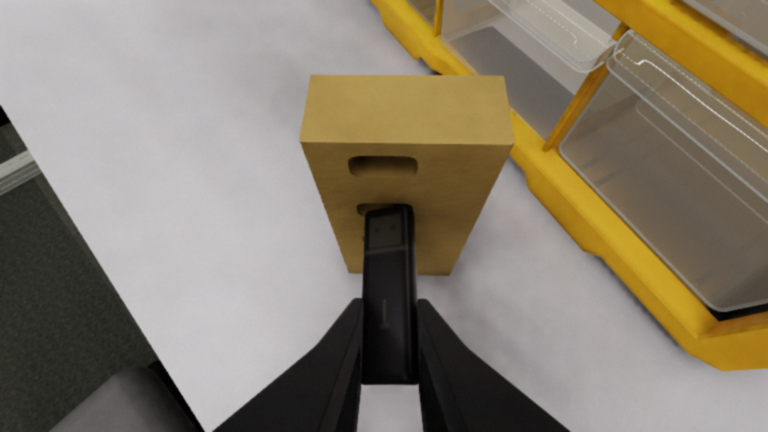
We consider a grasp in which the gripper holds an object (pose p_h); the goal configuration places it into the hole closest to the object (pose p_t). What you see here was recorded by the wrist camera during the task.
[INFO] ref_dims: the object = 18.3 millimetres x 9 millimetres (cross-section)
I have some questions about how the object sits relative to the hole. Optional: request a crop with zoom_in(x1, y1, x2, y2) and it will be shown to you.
zoom_in(310, 162, 580, 432)
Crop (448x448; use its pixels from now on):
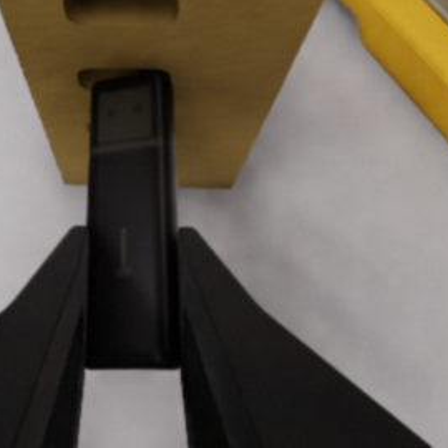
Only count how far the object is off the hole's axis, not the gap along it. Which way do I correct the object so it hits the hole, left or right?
left
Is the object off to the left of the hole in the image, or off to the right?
It's off to the right.
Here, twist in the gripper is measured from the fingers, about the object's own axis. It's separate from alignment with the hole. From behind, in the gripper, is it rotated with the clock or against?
against
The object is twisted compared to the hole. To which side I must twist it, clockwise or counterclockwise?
Clockwise
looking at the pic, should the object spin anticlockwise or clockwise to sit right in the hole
clockwise
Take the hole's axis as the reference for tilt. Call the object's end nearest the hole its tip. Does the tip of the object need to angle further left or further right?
Further right
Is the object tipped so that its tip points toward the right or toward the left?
Its tip points toward the left.
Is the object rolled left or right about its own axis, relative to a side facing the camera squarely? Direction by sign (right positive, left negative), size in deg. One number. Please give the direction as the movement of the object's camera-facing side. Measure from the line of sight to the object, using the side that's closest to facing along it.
-20.6
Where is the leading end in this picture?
[131, 82]
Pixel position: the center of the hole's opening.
[124, 80]
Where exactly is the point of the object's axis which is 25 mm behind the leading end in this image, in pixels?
[131, 189]
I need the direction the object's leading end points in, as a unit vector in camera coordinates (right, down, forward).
[0.01, -0.89, 0.46]
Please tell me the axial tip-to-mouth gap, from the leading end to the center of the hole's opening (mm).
0.5
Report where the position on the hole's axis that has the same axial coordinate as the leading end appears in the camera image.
[124, 82]
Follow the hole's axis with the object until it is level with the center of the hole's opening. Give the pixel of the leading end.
[131, 80]
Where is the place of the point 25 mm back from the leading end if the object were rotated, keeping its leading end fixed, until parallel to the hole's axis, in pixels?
[128, 190]
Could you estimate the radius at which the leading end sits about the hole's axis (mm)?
1.8
